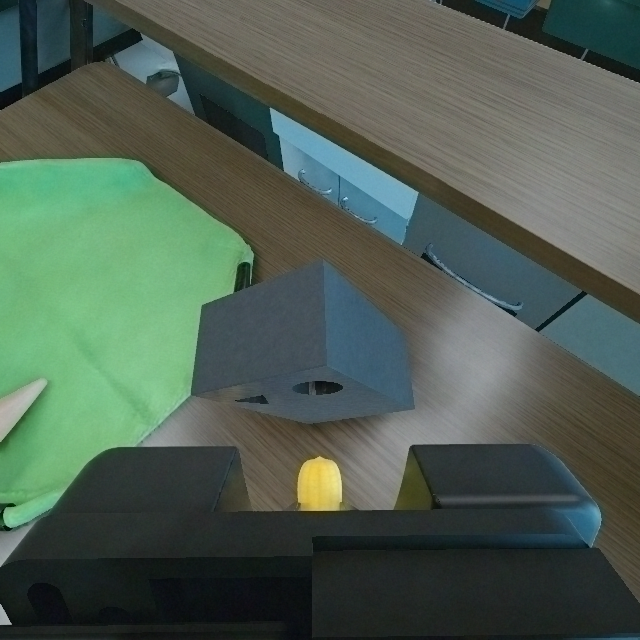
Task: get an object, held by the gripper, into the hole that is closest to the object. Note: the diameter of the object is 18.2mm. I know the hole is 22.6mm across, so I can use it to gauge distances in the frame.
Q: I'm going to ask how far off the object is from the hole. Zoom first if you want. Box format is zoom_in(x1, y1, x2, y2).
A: zoom_in(220, 350, 420, 550)
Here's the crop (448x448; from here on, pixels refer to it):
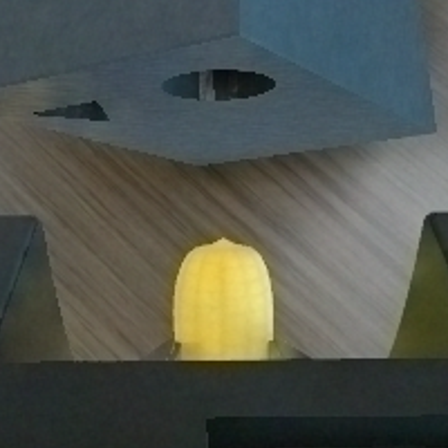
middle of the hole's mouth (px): (218, 86)
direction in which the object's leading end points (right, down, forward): [-0.01, -0.97, 0.23]
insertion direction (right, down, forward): [-0.03, -0.90, 0.43]
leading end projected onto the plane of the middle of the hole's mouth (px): (219, 89)
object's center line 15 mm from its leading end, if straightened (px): (224, 327)

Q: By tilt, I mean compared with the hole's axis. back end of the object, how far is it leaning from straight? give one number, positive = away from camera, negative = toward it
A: +12°

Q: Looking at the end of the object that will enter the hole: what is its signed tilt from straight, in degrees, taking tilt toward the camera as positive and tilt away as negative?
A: 12°
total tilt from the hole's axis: 12°
